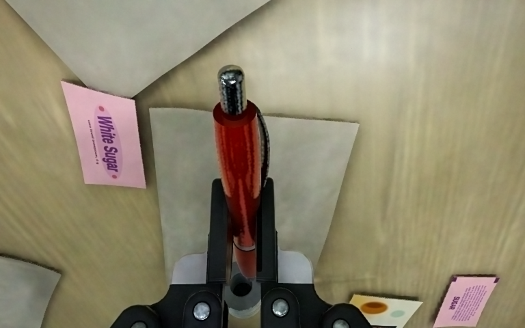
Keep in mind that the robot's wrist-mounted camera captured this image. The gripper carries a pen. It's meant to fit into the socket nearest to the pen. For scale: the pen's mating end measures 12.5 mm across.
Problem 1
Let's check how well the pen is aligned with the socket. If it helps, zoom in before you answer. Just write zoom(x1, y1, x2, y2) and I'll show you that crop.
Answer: zoom(200, 220, 300, 320)
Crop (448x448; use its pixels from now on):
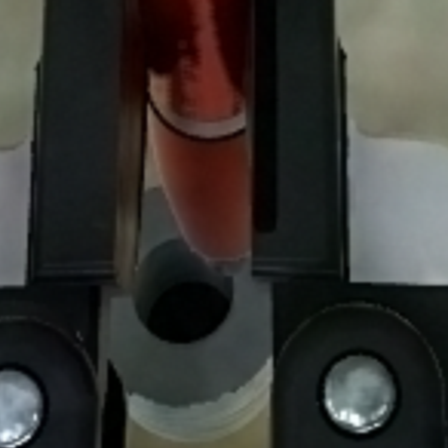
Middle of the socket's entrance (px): (183, 289)
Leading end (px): (229, 260)
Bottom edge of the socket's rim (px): (181, 343)
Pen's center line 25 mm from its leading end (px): (221, 184)
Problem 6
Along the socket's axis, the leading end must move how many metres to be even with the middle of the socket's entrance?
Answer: Can't tell exactly when looking along the axis: probably 0.0000 to 0.0220 m. A look from the side would settle it.
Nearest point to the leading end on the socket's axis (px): (178, 269)
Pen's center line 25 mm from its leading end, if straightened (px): (224, 209)
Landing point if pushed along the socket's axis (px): (230, 280)
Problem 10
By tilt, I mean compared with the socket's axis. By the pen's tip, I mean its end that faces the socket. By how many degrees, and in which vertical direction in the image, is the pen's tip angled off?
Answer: 6° down
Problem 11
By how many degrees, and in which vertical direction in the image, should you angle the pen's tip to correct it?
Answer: 6° up
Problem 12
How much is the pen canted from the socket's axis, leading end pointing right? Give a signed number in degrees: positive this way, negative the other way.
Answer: 1
